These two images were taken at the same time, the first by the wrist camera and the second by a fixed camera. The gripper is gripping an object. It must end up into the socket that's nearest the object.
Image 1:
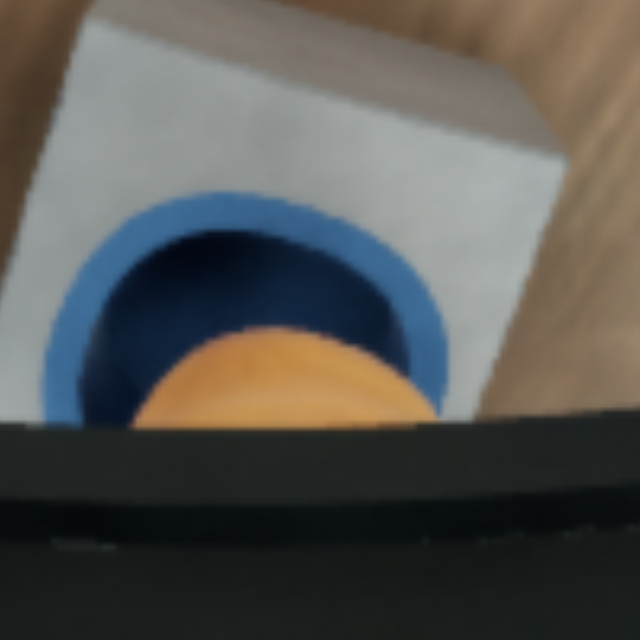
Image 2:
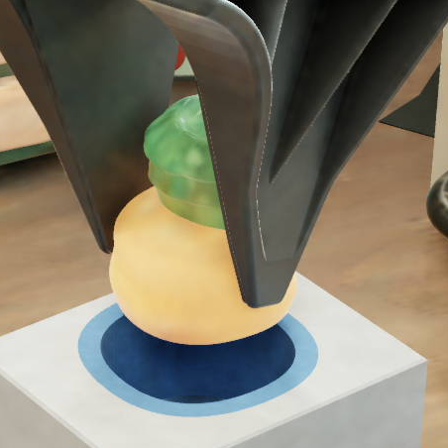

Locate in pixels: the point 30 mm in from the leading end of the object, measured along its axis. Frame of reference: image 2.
(208, 174)
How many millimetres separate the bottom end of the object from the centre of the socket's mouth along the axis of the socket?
6.0 mm
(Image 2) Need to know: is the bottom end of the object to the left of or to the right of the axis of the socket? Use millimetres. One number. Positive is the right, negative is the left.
+0.5
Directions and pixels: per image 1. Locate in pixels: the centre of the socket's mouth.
(243, 383)
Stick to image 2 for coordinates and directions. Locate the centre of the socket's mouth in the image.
(197, 347)
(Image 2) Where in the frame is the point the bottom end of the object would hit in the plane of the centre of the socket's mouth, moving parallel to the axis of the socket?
(200, 323)
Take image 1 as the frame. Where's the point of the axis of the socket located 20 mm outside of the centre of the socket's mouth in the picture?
(238, 459)
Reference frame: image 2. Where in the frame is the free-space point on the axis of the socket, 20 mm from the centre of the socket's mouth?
(199, 266)
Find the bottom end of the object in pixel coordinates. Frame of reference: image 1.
(283, 463)
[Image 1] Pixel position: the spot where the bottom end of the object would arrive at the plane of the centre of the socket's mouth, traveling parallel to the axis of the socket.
(283, 441)
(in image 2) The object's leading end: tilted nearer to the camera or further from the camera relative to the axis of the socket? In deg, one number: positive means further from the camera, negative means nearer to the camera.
-1
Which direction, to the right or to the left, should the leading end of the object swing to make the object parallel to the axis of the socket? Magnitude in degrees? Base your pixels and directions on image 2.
right, 1°
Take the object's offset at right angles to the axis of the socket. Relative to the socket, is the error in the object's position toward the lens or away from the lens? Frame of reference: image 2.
Away from the lens
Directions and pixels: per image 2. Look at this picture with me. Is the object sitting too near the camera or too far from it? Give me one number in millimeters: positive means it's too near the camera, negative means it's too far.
-9.3 mm
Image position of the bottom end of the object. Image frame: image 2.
(200, 299)
